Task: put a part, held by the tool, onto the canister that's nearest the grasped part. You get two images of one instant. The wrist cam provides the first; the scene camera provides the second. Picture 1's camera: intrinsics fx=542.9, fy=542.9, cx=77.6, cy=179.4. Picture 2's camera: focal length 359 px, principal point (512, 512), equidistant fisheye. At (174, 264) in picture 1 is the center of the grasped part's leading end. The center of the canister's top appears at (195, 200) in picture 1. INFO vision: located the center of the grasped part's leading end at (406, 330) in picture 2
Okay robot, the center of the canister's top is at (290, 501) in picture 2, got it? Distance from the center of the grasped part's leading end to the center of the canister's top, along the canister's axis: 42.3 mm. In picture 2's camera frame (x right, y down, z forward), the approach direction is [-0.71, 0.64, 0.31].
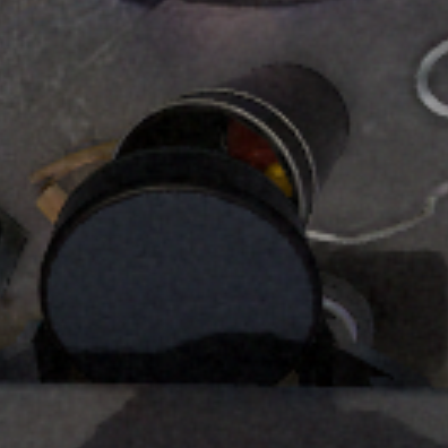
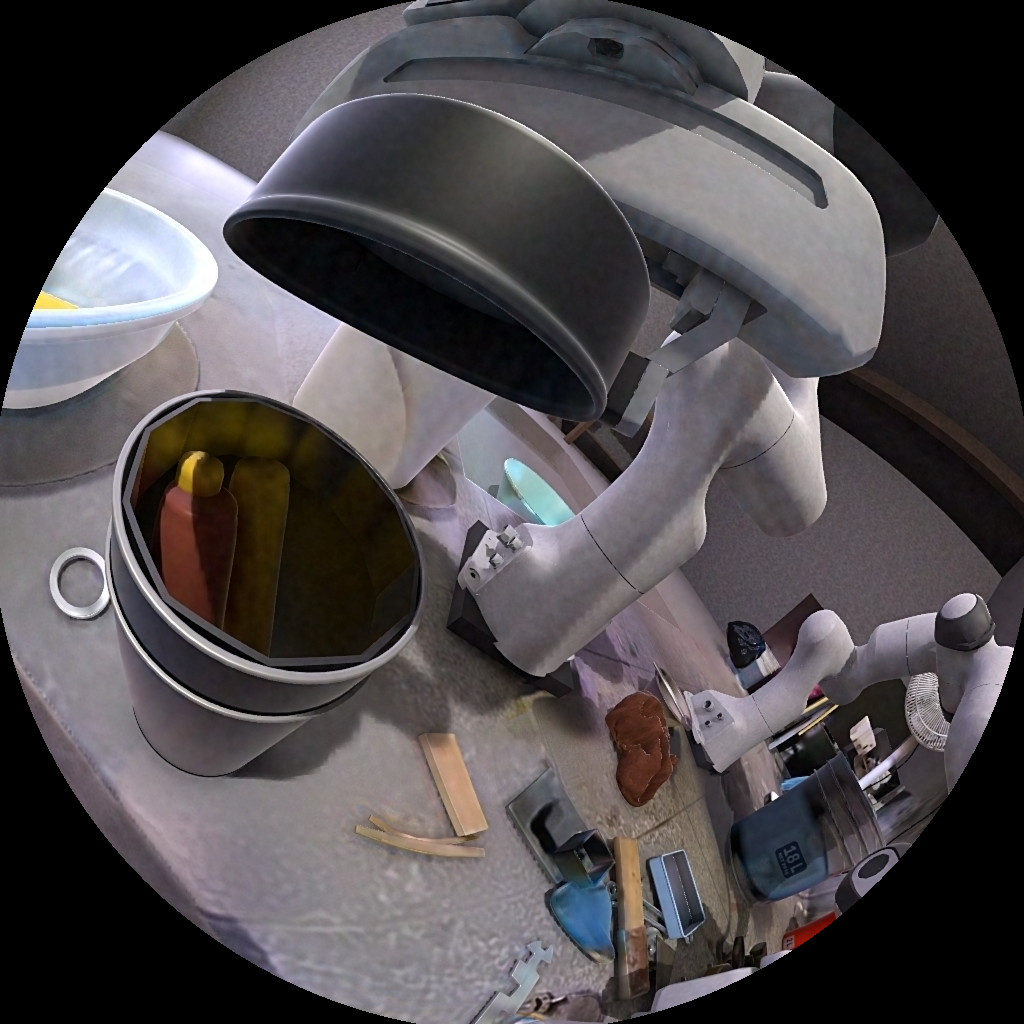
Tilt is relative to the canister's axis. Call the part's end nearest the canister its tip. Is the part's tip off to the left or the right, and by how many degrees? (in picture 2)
The right, 12°
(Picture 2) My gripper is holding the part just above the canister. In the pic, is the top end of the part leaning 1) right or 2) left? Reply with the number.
2
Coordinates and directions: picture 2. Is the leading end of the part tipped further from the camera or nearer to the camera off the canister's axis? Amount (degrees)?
Nearer, 18°
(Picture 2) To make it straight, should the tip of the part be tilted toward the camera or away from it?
The tip should be tilted 18° away from the camera.
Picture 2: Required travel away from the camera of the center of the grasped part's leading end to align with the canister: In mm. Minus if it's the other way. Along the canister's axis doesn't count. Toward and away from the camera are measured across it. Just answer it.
-11.0
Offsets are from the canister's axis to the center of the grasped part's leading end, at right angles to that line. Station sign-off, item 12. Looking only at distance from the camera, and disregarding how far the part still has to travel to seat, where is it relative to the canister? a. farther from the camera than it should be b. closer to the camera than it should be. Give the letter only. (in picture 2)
a
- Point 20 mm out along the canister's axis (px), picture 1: (177, 215)
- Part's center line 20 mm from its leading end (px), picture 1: (174, 301)
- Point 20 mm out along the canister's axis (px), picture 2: (334, 433)
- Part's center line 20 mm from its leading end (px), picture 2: (455, 251)
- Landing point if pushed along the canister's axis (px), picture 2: (300, 473)
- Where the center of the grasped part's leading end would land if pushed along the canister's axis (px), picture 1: (212, 222)
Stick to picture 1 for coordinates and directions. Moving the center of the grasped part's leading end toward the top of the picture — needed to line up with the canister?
Yes
